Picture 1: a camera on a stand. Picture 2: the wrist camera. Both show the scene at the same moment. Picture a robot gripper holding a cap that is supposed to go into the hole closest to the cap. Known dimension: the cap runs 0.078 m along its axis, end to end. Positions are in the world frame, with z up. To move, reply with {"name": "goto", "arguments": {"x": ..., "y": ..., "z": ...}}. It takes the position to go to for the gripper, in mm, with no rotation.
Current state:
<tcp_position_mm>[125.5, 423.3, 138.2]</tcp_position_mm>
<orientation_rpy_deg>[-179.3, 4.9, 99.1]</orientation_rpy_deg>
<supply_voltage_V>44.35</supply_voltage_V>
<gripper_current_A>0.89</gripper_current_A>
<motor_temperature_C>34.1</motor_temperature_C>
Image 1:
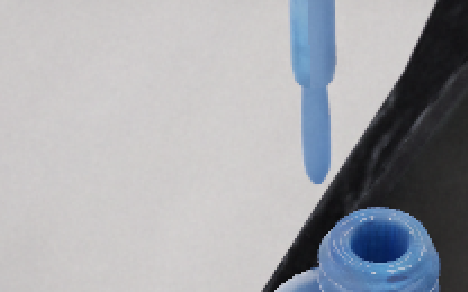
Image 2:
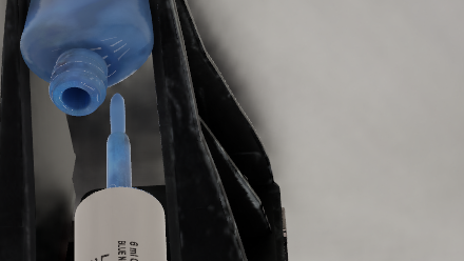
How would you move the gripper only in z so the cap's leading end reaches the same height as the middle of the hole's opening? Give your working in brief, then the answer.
Now at [125.5, 423.3, 138.2]
Move by [0.0, 0.0, -1.9]
x: 125.5 + 0.0 = 125.5
y: 423.3 + 0.0 = 423.3
z: 138.2 - 1.9 = 136.3
Answer: {"name": "goto", "arguments": {"x": 125.5, "y": 423.3, "z": 136.3}}

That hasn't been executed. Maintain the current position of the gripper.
{"name": "goto", "arguments": {"x": 125.5, "y": 423.3, "z": 138.2}}
